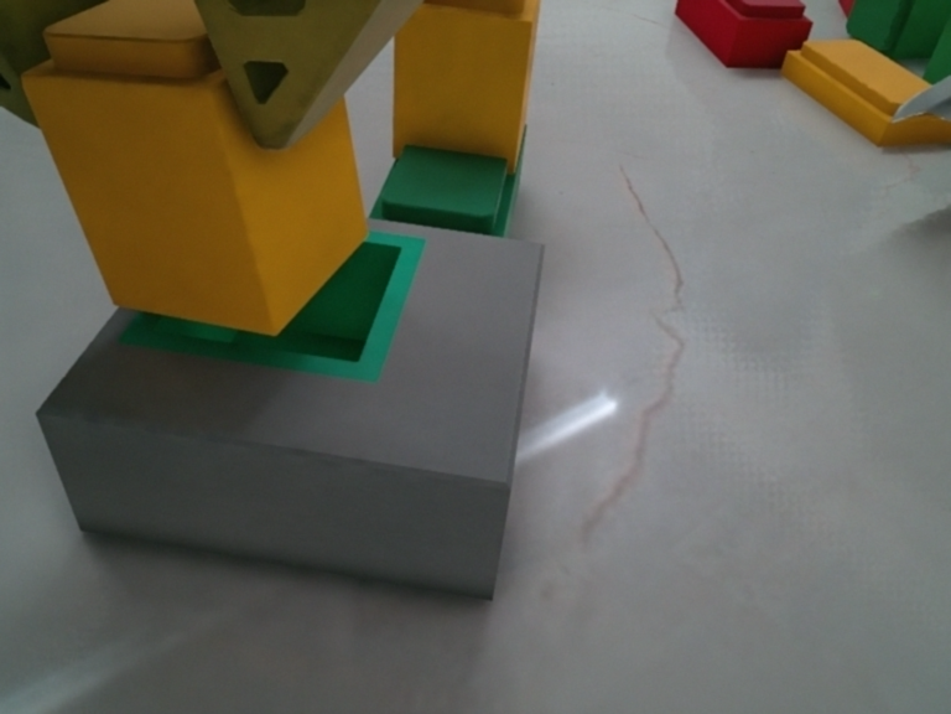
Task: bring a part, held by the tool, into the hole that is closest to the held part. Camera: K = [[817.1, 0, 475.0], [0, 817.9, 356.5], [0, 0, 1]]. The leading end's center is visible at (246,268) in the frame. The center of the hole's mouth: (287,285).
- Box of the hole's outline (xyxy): [151, 221, 402, 362]
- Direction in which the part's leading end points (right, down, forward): [0.07, 0.78, 0.62]
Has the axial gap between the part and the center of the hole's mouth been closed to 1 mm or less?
No
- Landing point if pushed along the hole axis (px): (250,300)
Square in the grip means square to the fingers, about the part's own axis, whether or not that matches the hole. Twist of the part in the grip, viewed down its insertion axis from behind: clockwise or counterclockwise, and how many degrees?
Clockwise 5°
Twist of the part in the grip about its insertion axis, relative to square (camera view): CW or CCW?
CW
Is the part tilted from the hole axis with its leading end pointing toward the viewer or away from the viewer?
Toward
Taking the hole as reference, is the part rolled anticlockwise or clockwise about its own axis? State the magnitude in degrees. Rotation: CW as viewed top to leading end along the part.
Clockwise, 13 degrees
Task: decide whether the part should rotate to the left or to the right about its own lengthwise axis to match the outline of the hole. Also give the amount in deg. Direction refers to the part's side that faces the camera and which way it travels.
Right, 13 degrees
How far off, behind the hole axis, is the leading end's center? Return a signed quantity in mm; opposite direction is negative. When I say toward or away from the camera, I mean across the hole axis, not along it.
-3.6
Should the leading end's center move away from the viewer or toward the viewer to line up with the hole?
Away
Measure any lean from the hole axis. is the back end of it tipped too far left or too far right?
left
